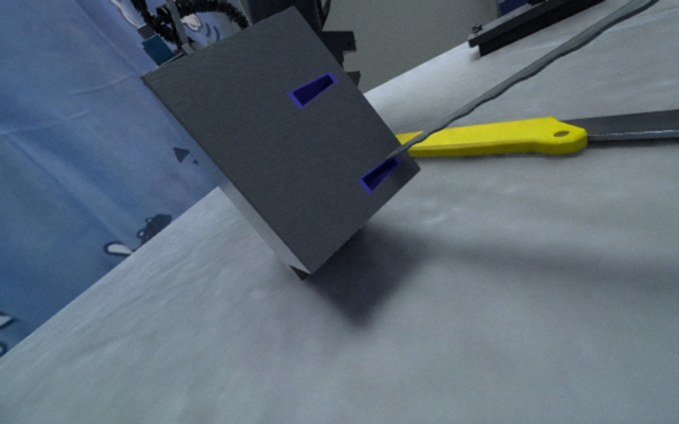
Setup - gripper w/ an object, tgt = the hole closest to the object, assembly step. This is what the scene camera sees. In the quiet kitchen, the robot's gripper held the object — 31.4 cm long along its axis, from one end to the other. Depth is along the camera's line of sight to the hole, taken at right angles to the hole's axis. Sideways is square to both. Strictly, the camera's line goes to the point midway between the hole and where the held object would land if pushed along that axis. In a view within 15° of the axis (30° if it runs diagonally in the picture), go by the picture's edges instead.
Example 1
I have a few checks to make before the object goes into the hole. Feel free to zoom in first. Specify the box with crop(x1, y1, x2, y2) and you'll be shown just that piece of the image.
crop(340, 20, 510, 190)
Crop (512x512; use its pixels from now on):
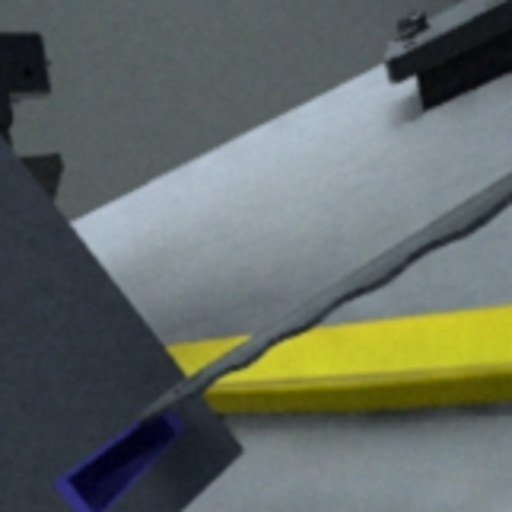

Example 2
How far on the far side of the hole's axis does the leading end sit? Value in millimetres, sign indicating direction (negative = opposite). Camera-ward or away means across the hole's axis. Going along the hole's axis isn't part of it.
5.0

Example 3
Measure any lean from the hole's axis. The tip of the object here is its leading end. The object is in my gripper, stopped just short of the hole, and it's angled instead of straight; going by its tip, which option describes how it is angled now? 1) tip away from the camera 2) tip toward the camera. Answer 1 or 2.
2

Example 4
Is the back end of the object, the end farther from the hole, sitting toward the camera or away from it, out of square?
Away from it

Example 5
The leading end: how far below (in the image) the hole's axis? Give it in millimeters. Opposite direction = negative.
-3.4

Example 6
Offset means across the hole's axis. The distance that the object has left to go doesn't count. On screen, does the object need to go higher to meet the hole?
No

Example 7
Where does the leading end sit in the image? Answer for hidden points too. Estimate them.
(146, 412)

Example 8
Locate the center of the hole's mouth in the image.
(128, 462)

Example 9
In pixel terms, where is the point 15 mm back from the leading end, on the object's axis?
(250, 348)

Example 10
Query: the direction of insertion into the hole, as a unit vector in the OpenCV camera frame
[-0.31, 0.14, 0.94]

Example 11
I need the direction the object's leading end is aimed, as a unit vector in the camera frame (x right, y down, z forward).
[-0.48, 0.21, 0.85]

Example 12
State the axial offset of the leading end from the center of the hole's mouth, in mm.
0.6

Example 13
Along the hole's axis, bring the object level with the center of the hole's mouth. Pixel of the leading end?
(143, 414)
